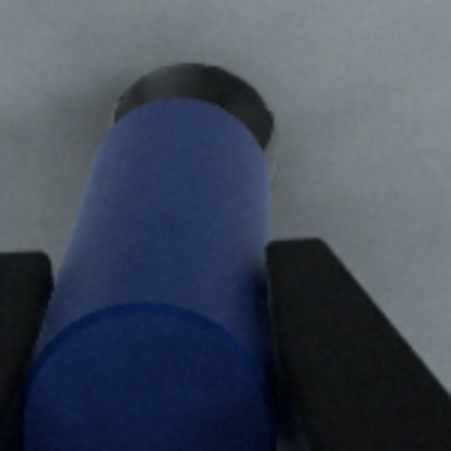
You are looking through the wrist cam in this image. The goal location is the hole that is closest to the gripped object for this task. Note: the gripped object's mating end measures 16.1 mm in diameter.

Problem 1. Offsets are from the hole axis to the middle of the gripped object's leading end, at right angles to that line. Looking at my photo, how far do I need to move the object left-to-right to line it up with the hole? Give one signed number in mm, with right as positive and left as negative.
+0.9 mm
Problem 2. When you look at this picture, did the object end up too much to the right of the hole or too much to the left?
left
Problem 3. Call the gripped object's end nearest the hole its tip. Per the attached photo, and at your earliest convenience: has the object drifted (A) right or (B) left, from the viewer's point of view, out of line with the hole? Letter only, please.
B
